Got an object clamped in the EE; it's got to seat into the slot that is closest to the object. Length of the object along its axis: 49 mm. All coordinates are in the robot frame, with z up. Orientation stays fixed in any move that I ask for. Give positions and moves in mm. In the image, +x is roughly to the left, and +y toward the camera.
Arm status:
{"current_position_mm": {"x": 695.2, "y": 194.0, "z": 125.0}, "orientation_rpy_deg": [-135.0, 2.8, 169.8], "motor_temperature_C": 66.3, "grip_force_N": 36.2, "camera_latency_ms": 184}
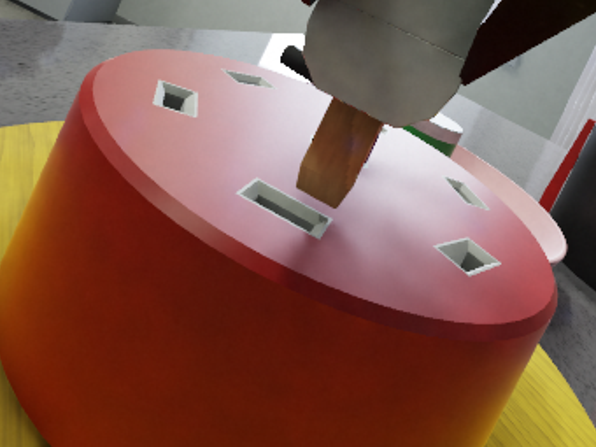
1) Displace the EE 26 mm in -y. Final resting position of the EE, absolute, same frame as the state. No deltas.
{"x": 695.2, "y": 168.0, "z": 125.0}
